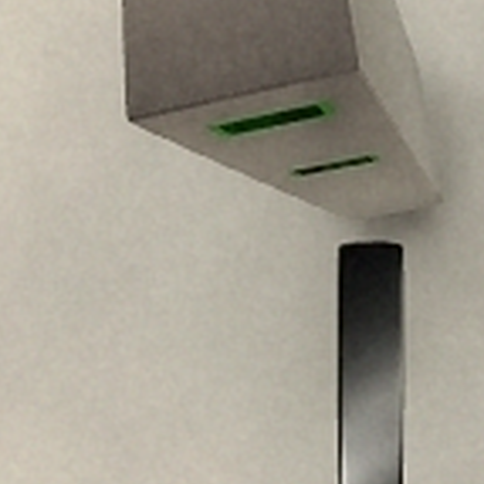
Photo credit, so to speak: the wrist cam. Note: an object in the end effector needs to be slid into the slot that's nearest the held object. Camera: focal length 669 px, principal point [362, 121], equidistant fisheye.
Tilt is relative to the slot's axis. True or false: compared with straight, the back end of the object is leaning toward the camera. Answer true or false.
false
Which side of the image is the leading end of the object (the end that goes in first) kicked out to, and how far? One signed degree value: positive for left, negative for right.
-9°
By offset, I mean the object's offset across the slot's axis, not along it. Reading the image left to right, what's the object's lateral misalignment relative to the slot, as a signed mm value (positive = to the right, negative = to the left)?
+4.0 mm
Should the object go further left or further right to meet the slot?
left
